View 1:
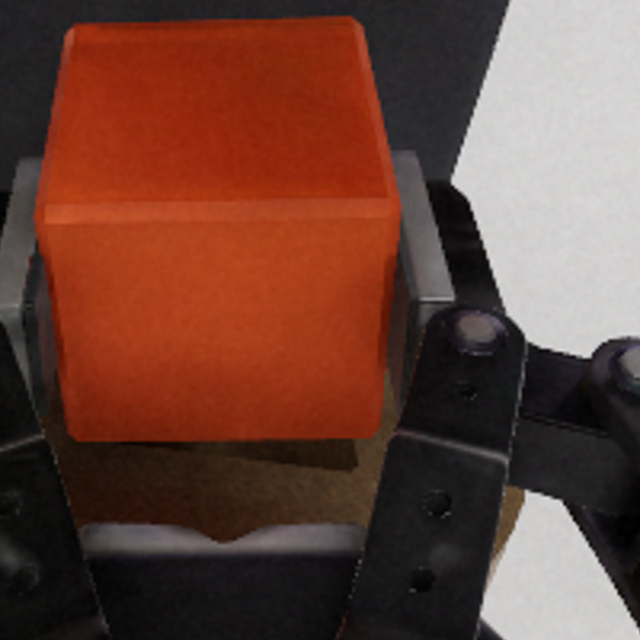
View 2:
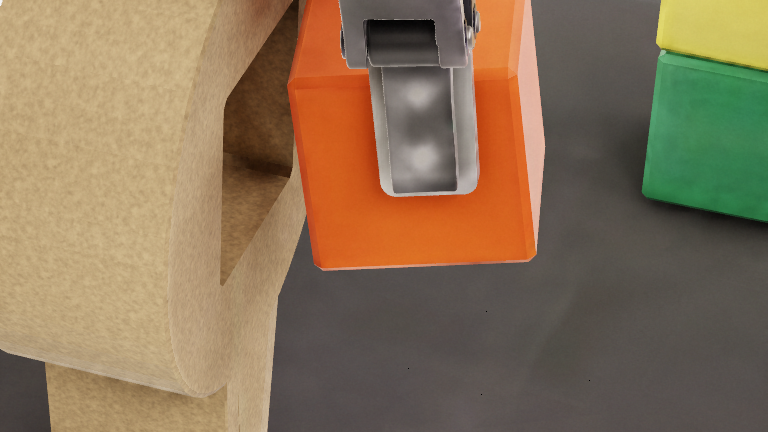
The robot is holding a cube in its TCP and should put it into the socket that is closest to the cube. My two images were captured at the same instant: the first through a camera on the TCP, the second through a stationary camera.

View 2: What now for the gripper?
Swing the cube's back end 15.0° down in the image and 5.0° closer to the camera, pivoting on its leading end. Shift the cube 6 mm down in the image and 4 mm farther from the camera. Then push it straight in.
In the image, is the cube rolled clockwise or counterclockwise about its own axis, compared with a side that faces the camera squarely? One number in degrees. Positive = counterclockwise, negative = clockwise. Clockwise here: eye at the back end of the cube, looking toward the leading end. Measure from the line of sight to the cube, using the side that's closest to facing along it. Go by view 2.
30.4
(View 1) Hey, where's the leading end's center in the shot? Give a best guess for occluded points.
(220, 330)
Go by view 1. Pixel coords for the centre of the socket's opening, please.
(208, 357)
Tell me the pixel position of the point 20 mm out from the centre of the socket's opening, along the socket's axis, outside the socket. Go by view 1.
(229, 270)
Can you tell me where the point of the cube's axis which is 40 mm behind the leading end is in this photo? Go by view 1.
(216, 152)
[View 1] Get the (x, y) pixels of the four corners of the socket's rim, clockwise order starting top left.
(82, 261), (322, 295), (360, 473), (64, 435)
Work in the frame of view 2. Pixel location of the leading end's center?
(312, 122)
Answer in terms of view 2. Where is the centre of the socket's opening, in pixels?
(259, 140)
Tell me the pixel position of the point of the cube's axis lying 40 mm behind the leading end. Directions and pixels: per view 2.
(488, 113)
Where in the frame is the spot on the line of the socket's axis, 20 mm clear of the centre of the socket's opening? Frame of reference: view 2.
(343, 158)
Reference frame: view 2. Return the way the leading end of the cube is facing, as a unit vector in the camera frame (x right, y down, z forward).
[-0.99, 0.05, 0.13]
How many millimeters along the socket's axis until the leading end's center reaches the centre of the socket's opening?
12 mm
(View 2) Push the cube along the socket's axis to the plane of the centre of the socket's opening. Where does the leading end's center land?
(261, 111)
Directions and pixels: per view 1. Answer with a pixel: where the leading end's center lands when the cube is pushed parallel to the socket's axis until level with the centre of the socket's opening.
(207, 383)
